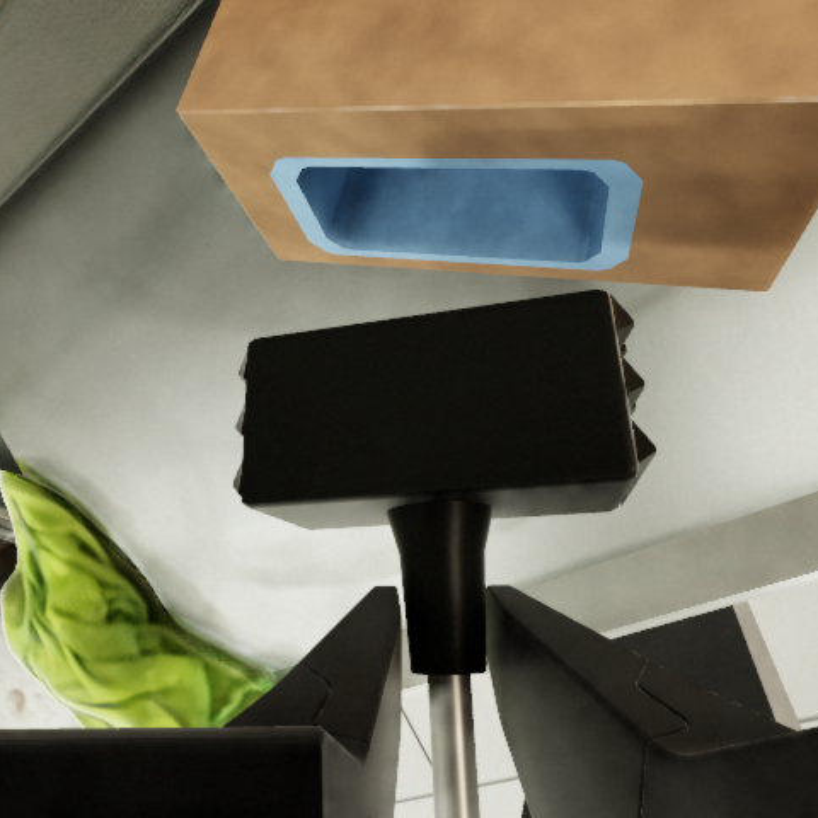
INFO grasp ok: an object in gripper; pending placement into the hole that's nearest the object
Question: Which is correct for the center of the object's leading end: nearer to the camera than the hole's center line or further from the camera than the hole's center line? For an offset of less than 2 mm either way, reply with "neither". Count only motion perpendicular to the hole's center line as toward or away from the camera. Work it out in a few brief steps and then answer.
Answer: Leading end at [429, 347], hole at [447, 216]
Gap along the axis ≈ 39.6 mm
Pushed straight in, it lands at [470, 170]
Its miss has a component of 49.5 px nearer to the camera
Scale that way ≈ 2.99 px/mm
Offset = 49.5 / 2.99 = 16.6 mm
=> nearer

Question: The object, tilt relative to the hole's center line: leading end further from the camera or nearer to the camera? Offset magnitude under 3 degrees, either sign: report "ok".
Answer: ok

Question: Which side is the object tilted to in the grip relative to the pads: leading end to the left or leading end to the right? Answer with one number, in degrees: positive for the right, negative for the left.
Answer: -1
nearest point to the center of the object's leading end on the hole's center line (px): [409, 375]
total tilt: 15 degrees
